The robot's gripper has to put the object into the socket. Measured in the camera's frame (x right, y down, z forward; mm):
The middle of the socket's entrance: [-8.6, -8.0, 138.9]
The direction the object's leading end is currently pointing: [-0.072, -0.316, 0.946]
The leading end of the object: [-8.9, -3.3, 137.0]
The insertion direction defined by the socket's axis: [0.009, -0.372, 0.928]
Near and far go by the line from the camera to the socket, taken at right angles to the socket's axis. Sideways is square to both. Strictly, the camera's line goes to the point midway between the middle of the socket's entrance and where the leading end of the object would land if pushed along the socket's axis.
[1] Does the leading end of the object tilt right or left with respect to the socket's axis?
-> left
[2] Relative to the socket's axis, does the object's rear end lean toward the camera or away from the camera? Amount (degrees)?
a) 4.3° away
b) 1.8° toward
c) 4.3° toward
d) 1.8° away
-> c
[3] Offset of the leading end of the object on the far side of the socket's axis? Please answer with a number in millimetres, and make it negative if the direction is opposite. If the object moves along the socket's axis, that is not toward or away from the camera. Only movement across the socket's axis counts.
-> 3.7
